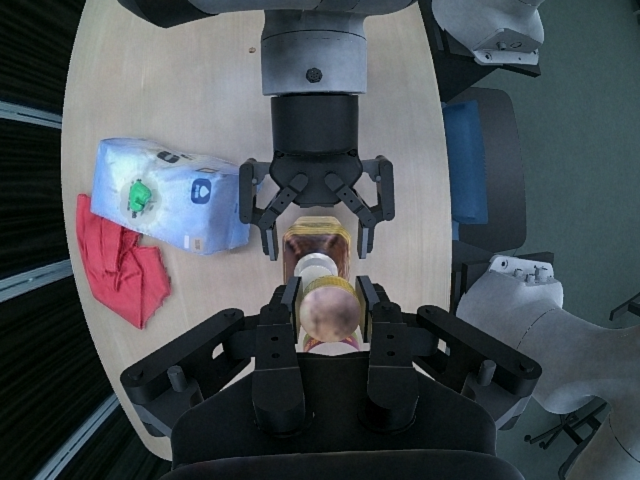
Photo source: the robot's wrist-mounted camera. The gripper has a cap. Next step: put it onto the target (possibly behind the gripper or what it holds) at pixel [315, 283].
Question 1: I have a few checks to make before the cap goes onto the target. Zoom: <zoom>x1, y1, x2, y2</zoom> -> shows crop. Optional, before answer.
<zoom>290, 230, 400, 340</zoom>
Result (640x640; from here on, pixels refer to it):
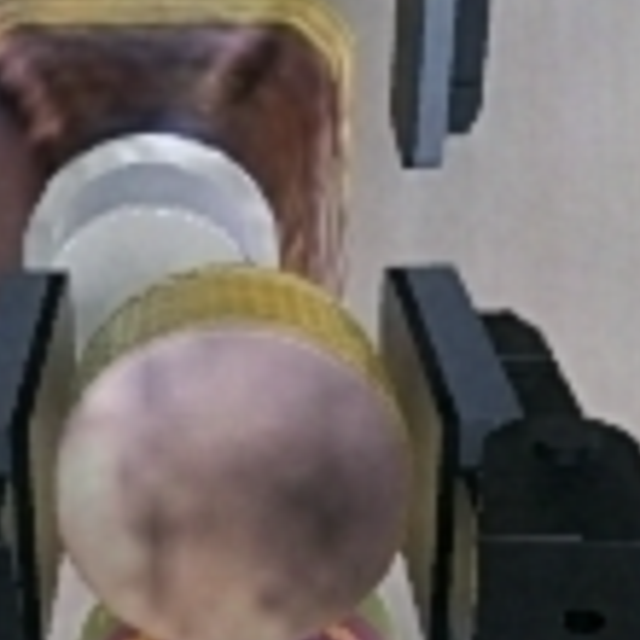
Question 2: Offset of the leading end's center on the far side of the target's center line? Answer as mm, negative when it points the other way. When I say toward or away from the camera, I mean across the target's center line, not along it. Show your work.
Leading end at [229, 422], target at [150, 313]
Gap along the axis ≈ 23.5 mm
Pushed straight on, it lands at [221, 343]
Its miss has a component of 33.1 px farther from the camera
Scale that way ≈ 8.42 px/mm
Offset = 33.1 / 8.42 = 3.9 mm
Answer: +3.9
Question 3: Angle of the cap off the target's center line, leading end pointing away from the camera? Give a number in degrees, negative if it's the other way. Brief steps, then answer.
If it were straight, the cap would be seen about 22° from end-on
It's seen about 17° from end-on
Its back end leans 22 - 17 = 5° closer to the camera, so its leading end points farther from the camera
Answer: +5
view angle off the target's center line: 18°
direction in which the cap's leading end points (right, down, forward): [0.02, -0.06, 1.00]
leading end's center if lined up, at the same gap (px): [148, 388]
